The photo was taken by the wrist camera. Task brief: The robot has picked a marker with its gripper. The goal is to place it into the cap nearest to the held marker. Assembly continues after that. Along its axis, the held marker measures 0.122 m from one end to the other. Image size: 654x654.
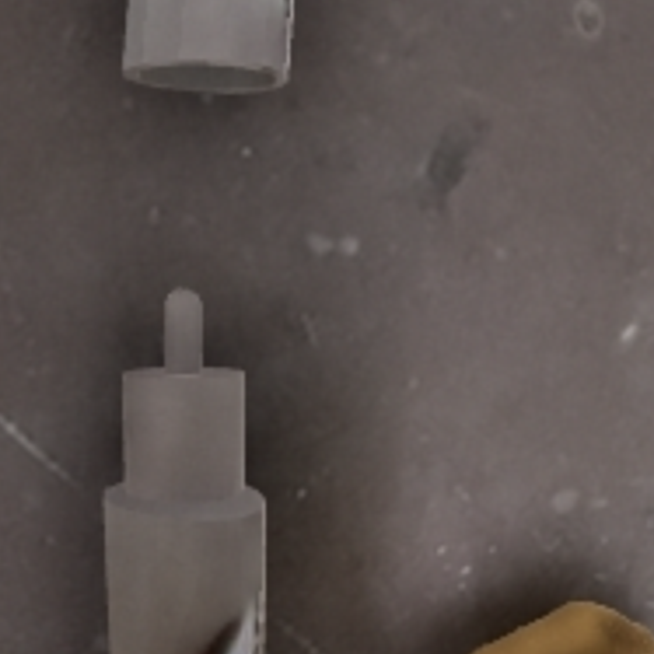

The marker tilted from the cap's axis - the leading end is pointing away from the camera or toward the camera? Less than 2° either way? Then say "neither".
Away
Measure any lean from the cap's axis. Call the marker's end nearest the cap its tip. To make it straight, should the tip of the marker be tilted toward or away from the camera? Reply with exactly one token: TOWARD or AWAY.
TOWARD
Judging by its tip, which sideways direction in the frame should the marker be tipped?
Right
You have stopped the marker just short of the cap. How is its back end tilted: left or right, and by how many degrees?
Right, 5°
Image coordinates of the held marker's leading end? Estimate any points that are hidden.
x=182, y=288
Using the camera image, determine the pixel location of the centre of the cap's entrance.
x=204, y=76
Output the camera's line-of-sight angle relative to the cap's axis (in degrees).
79
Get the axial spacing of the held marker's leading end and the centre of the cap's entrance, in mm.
19.8
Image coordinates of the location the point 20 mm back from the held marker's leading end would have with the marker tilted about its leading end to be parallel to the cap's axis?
x=165, y=501
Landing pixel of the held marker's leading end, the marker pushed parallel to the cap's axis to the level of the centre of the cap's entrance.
x=201, y=70
